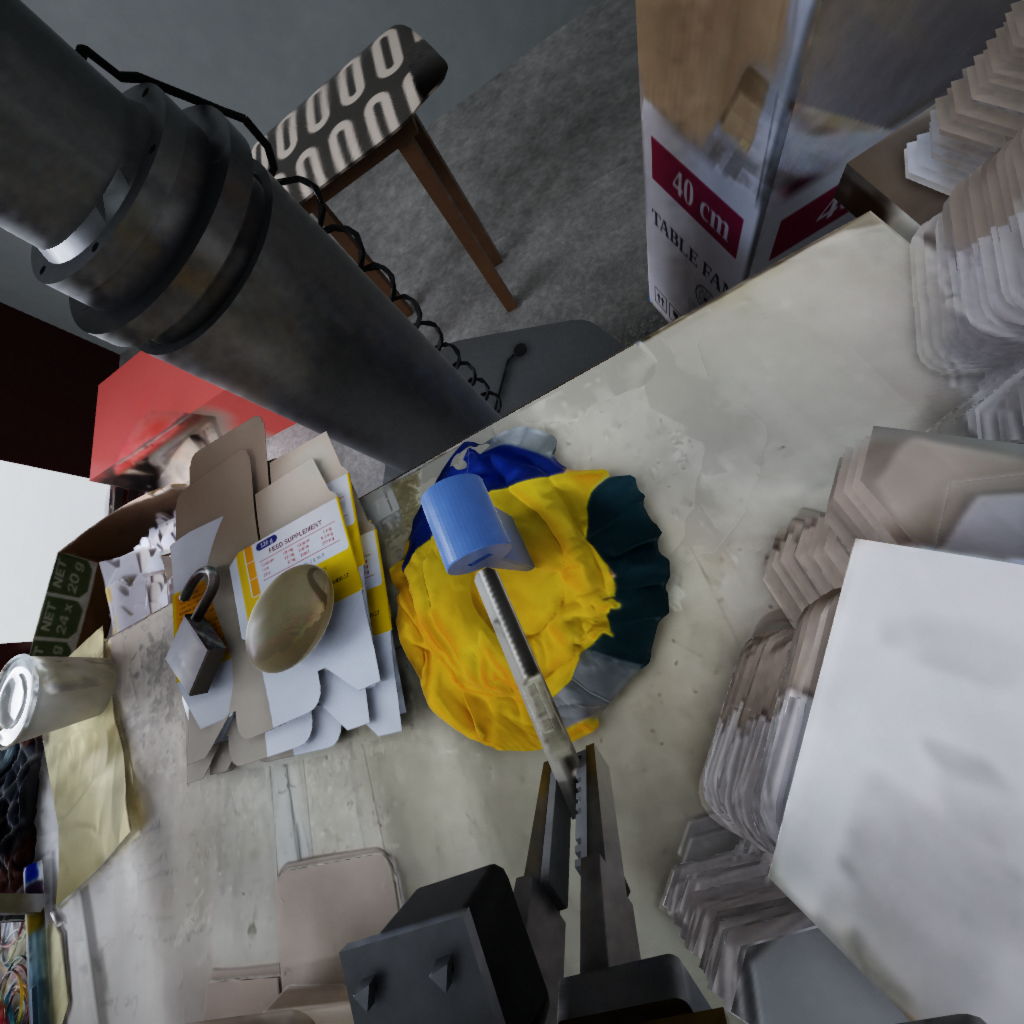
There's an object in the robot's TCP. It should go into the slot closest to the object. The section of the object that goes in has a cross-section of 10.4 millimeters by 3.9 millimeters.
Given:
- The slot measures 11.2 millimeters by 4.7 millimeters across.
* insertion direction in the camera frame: [-0.39, -0.85, 0.35]
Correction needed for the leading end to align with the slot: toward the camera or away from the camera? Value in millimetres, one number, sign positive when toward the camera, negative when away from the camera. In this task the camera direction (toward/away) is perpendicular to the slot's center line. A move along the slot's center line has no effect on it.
7.5
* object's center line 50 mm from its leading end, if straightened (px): (529, 682)
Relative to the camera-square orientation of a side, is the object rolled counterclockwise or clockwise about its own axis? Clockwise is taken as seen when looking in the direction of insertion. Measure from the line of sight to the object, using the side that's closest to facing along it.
counterclockwise
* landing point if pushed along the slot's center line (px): (481, 564)
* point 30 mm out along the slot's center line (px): (507, 626)
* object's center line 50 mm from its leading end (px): (530, 682)
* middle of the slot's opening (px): (480, 559)
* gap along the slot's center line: 2.8 mm
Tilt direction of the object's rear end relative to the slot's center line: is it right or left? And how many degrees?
right, 0.6°
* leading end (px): (483, 570)
